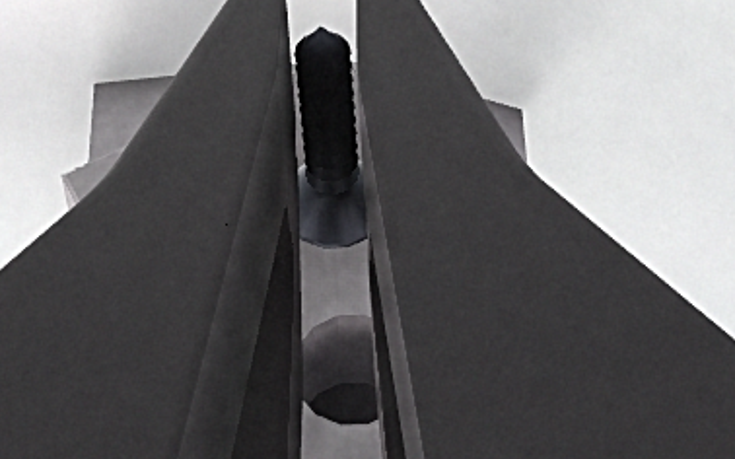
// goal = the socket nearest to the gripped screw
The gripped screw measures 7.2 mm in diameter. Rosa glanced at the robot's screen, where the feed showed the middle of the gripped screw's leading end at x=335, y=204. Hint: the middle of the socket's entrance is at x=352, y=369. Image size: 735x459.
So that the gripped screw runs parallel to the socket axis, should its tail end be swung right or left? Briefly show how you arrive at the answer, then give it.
Leading end at x=335, y=204
10 mm back along its center line: x=327, y=114
If it were straight, that would be at x=332, y=127
The difference has a component of 4.7 px left
At about 15.63 px/mm, that's 4.7 / 15.63 = 0.3 mm
Its tail end leans asin(0.3 / 10) = 2° that way, so its leading end points right
Answer: Right
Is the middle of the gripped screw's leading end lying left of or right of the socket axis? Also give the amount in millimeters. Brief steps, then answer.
Leading end at x=335, y=204, socket at x=352, y=369
Gap along the axis ≈ 16.7 mm
Pushed straight in, it lands at x=338, y=316
Its miss has a component of 12.4 px left
Scale that way ≈ 13.89 px/mm
Offset = 12.4 / 13.89 = 0.9 mm
Answer: 0.9 mm left
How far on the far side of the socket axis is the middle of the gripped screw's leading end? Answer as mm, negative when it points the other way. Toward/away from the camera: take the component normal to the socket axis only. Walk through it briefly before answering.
Leading end at x=335, y=204, socket at x=352, y=369
Gap along the axis ≈ 16.7 mm
Pushed straight in, it lands at x=338, y=316
Its miss has a component of 52.6 px away from the camera
Scale that way ≈ 12.67 px/mm
Offset = 52.6 / 12.67 = 4.2 mm
Answer: 4.2
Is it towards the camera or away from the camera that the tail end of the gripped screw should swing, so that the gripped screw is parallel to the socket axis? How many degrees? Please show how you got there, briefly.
If it were straight, the gripped screw would be seen about 29° from end-on
It's seen about 35° from end-on
Its tail end leans 35 - 29 = 6° away from the camera, so its leading end points towards the camera
Answer: 6 degrees towards
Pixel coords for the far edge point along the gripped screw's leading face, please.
x=334, y=160
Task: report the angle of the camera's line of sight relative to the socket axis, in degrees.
25
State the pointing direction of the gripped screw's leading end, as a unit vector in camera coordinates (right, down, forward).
[0.05, 0.66, 0.75]
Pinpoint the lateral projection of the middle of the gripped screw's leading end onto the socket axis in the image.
x=350, y=259
